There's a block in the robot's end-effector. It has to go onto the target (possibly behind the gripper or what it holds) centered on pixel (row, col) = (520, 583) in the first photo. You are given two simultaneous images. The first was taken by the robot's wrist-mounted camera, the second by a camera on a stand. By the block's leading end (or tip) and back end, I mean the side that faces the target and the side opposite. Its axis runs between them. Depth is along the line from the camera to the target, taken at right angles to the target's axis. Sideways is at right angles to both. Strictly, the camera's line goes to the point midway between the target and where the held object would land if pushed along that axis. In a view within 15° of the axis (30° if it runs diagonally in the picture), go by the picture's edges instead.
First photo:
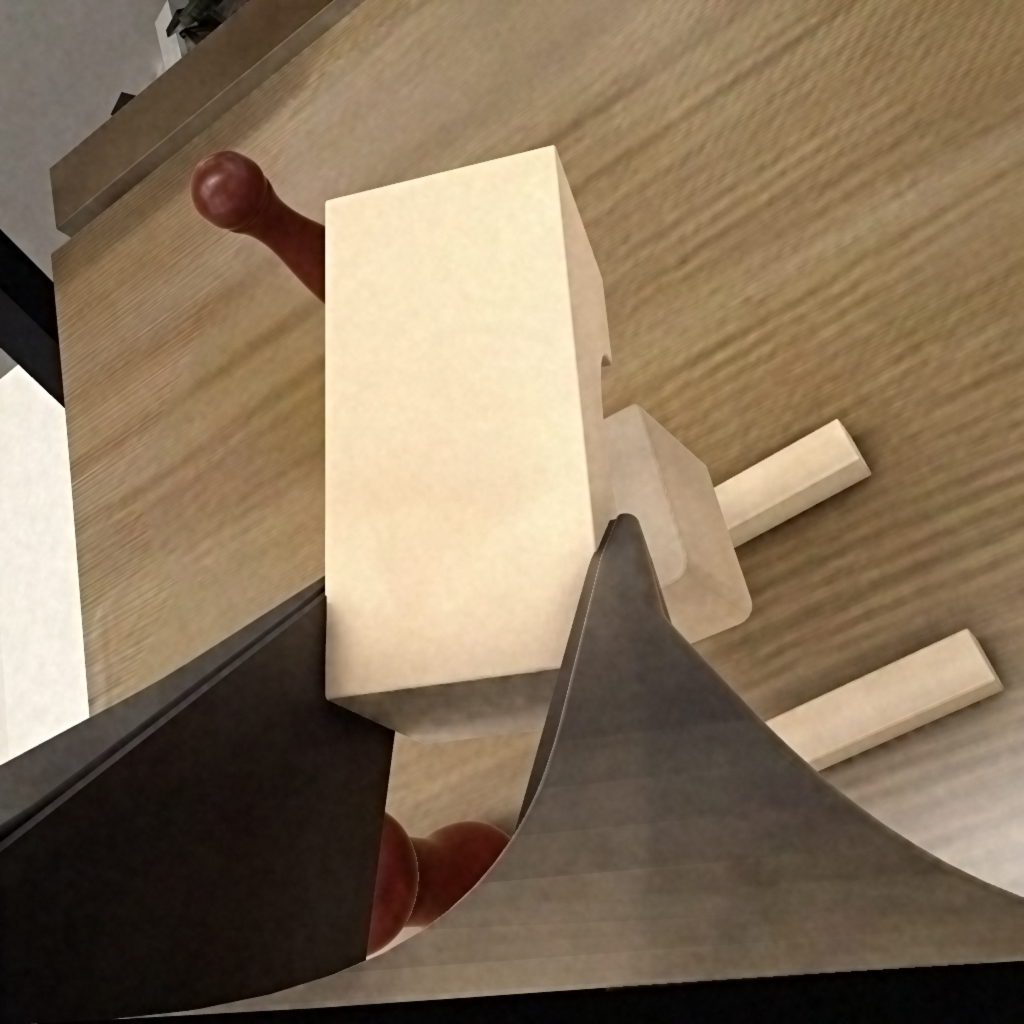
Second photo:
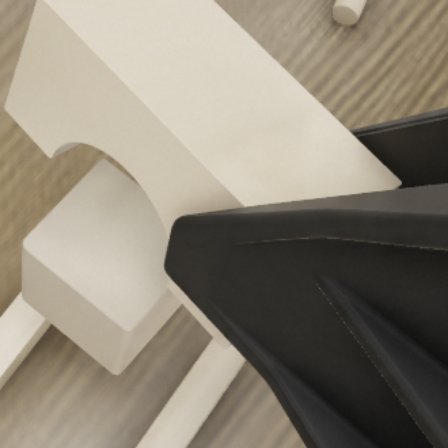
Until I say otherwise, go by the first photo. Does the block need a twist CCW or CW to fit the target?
It needs a 9.6° twist CCW.
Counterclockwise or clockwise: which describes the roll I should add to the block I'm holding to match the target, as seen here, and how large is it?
Counterclockwise, 9.6°.
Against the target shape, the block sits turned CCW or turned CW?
CW
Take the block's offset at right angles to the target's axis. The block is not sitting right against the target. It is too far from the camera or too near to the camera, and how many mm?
Too near to the camera, by 7 mm.
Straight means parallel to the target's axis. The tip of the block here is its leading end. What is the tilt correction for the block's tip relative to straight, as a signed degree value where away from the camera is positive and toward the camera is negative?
-11.6°
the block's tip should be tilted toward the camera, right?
yes
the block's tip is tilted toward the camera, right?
no
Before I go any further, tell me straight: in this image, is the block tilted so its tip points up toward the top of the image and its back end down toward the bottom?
No
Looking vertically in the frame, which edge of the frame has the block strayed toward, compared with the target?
The bottom edge
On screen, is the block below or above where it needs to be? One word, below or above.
below
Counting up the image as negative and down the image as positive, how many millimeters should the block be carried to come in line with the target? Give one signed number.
-2 mm
